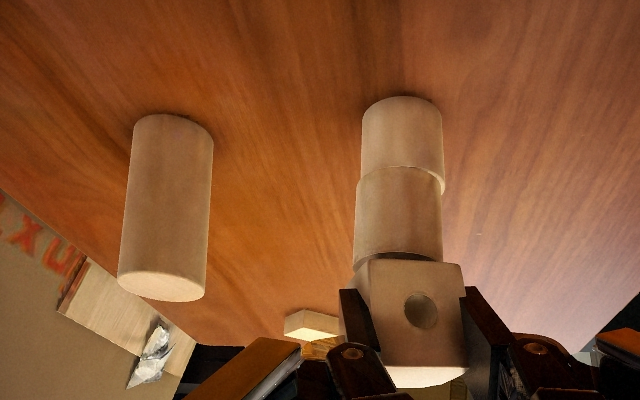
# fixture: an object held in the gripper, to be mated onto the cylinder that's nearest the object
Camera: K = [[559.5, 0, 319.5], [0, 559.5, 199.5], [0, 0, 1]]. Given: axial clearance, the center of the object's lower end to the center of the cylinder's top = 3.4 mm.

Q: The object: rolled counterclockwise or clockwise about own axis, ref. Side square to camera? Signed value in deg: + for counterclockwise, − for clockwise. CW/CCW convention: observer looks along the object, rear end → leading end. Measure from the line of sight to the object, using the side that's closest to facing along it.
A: -22
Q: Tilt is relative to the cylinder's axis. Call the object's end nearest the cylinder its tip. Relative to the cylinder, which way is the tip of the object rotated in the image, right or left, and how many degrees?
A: Left, 5 degrees
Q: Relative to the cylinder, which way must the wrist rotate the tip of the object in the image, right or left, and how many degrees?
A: Right, 5 degrees
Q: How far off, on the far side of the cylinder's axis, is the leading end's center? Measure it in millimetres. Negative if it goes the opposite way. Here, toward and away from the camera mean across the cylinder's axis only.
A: -3.0
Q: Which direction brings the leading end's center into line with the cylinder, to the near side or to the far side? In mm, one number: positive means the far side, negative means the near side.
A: 3.0
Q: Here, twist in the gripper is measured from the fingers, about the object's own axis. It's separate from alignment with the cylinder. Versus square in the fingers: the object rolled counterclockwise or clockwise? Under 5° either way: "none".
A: Clockwise
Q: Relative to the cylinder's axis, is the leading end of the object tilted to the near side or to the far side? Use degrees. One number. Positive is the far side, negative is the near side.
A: -1
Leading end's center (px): [397, 277]
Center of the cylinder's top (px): [397, 270]
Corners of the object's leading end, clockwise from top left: [366, 256], [461, 262], [423, 294], [340, 290]
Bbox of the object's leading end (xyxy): [340, 256, 461, 294]
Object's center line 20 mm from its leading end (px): [404, 342]
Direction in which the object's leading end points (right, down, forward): [-0.03, -0.88, 0.48]
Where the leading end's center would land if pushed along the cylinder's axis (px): [397, 267]
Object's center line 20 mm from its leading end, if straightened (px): [397, 342]
